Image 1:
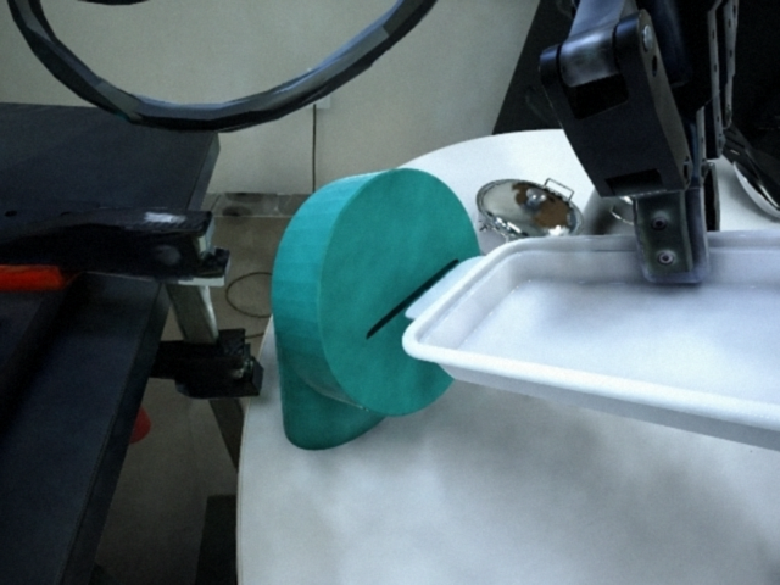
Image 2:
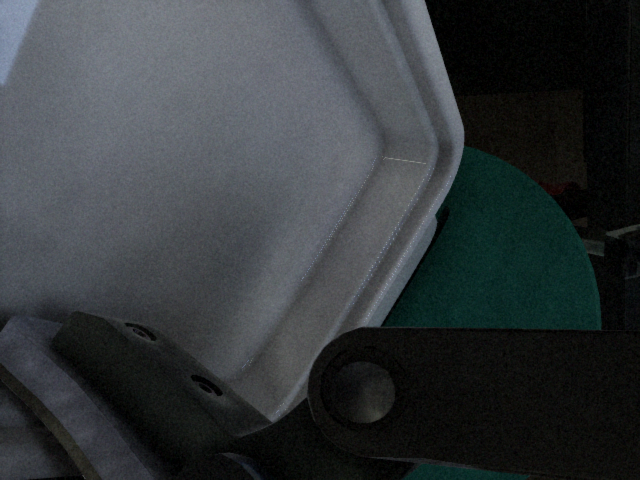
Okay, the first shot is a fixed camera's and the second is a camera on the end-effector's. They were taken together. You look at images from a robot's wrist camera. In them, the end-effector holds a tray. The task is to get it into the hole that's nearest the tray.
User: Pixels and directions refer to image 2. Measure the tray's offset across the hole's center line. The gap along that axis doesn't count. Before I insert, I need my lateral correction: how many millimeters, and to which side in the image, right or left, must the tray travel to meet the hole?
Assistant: 3.4 mm, left

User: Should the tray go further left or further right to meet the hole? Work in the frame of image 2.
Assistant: left

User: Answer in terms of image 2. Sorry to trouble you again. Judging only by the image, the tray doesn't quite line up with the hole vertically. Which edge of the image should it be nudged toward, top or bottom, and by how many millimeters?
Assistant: Top, 3.4 mm

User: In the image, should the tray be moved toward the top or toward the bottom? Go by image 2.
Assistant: Top
